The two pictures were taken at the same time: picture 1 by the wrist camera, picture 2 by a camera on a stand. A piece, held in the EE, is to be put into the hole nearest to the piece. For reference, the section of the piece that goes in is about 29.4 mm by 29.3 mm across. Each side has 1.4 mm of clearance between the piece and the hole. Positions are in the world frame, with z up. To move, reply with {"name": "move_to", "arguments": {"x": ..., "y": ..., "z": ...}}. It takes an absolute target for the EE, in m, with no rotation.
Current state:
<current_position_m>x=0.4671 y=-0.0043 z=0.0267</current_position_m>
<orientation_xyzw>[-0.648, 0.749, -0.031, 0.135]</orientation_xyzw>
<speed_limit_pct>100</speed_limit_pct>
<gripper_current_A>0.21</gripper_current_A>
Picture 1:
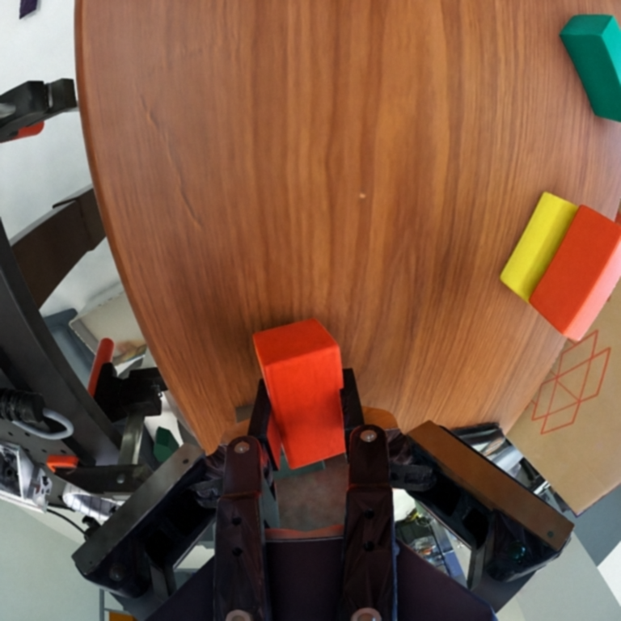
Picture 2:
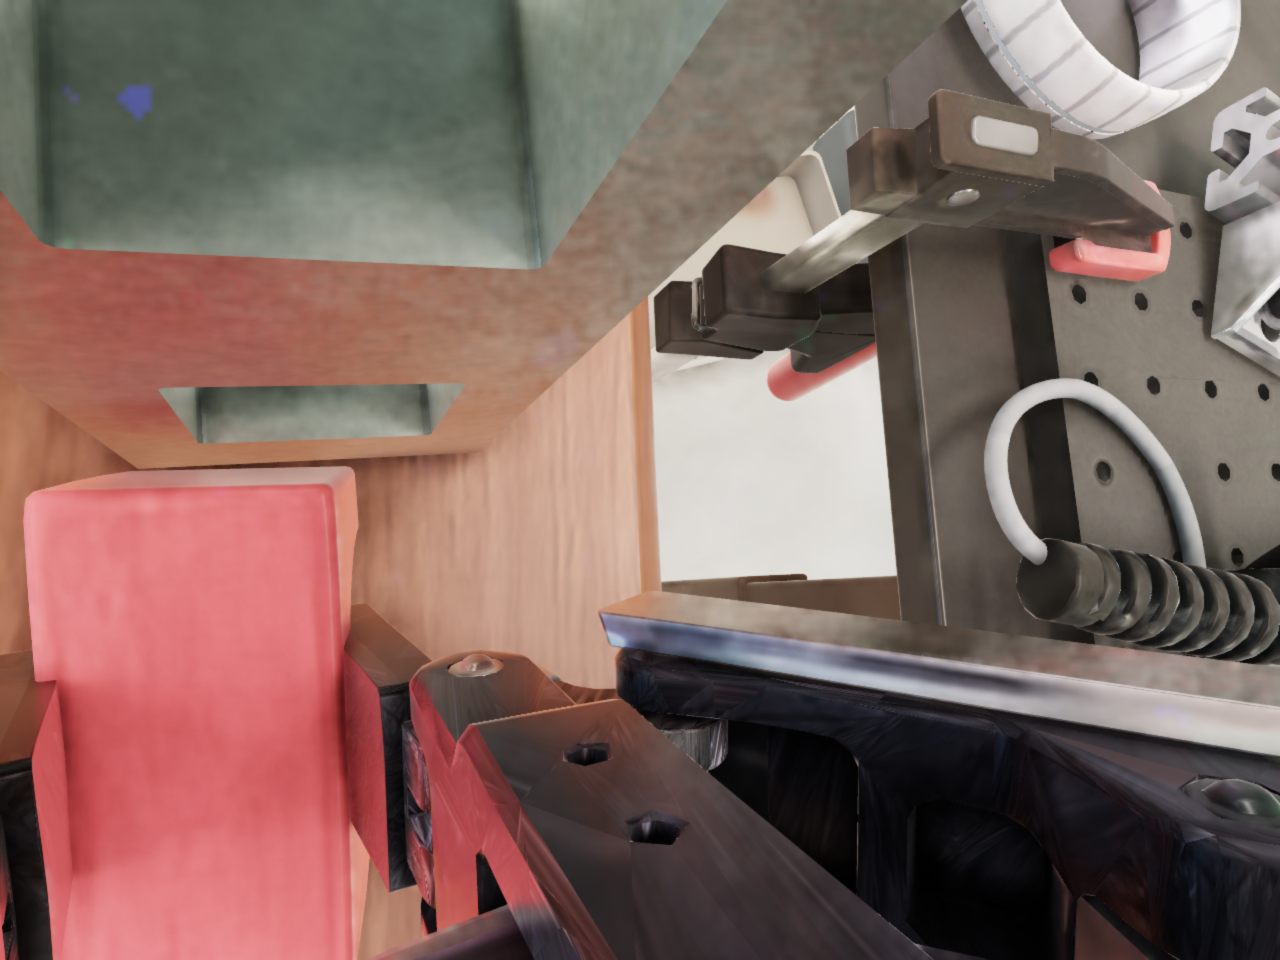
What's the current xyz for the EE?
x=0.4671 y=-0.0043 z=0.0267
